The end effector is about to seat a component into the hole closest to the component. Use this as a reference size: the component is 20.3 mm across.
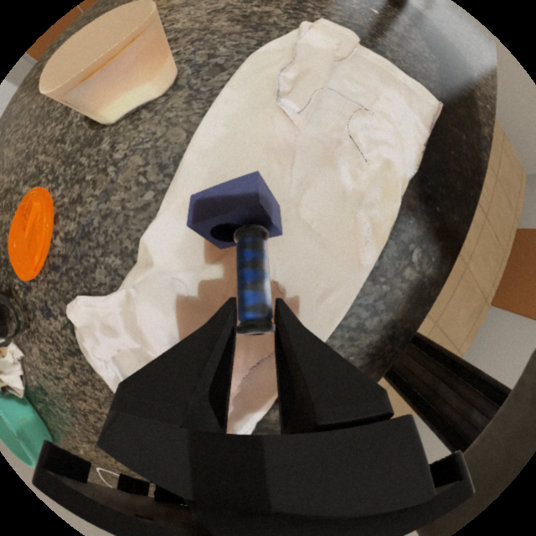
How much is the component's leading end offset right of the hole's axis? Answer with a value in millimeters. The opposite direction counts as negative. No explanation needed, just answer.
13
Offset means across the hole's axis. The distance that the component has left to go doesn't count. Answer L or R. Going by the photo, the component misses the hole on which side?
R
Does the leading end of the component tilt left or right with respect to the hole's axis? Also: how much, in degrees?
left, 1°
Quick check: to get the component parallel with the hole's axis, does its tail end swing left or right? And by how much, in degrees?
left, 1°
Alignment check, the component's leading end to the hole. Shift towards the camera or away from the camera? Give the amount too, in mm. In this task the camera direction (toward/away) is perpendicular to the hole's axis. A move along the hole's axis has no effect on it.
away, 5 mm
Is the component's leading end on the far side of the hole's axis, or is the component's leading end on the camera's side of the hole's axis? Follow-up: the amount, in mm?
camera's side, 5 mm
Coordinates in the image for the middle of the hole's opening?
[229, 233]
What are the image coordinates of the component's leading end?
[251, 232]
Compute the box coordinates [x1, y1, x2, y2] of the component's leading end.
[234, 223, 268, 240]
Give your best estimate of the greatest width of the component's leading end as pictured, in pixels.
35 px
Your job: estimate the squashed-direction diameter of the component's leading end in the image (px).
17 px
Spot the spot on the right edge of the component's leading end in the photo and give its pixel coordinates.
[268, 232]
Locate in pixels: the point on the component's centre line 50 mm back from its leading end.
[255, 318]
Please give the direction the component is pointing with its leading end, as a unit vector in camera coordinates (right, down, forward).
[-0.07, -0.93, 0.35]
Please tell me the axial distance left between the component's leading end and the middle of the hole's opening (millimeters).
3 mm
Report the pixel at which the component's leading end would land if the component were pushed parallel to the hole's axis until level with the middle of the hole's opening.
[251, 228]
